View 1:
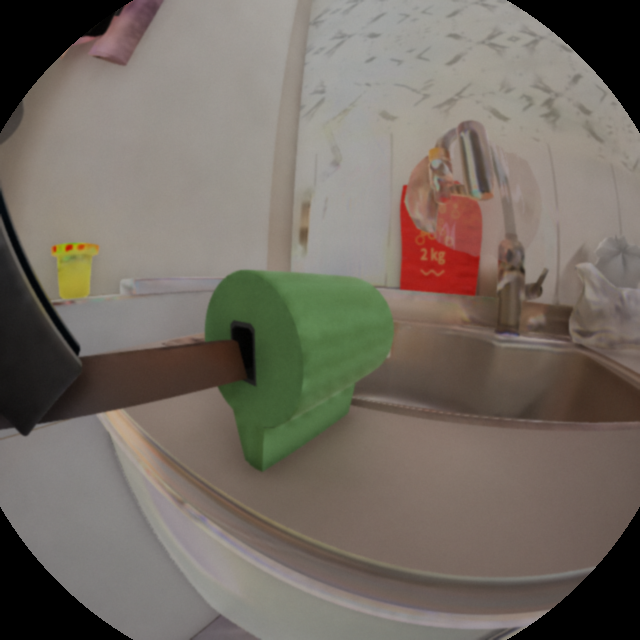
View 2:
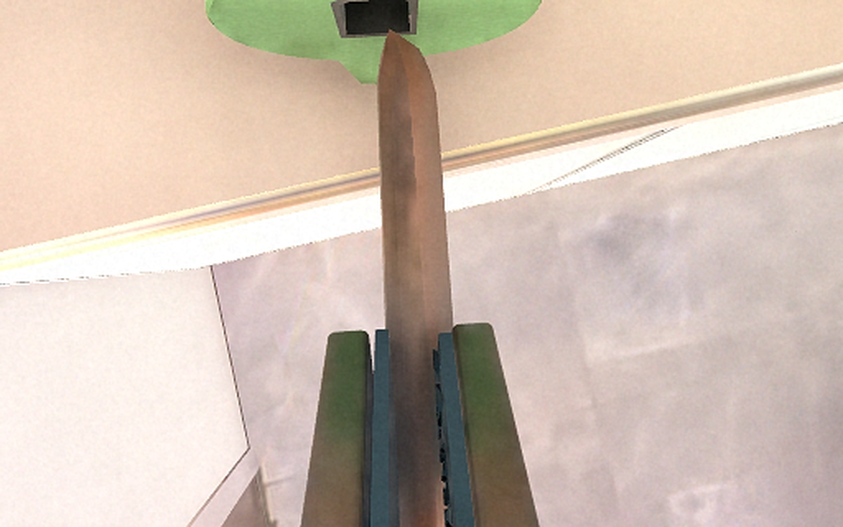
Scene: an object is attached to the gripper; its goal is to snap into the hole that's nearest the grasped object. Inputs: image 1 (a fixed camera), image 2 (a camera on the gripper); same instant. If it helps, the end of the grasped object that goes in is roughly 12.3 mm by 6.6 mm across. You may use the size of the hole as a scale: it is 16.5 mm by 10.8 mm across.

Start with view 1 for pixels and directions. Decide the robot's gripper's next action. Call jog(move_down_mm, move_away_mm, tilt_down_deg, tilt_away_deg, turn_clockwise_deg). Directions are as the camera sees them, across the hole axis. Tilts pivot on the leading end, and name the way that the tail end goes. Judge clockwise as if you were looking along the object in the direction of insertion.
jog(-1.9, 3.7, 2, 0, 25)
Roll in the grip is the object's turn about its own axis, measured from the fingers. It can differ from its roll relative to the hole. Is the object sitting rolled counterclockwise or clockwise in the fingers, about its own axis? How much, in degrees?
counterclockwise, 23 deg
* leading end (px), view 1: [242, 358]
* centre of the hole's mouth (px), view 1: [242, 352]
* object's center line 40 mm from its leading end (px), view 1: [106, 383]
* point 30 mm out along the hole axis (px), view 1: [152, 372]
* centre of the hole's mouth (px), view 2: [376, 18]
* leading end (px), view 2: [403, 38]
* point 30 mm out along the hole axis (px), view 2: [387, 208]
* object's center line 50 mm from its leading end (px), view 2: [420, 353]
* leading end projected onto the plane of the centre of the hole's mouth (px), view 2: [402, 17]
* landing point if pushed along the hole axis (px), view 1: [250, 356]
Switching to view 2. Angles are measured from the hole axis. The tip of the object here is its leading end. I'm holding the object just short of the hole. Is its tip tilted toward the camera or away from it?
Away from the camera.
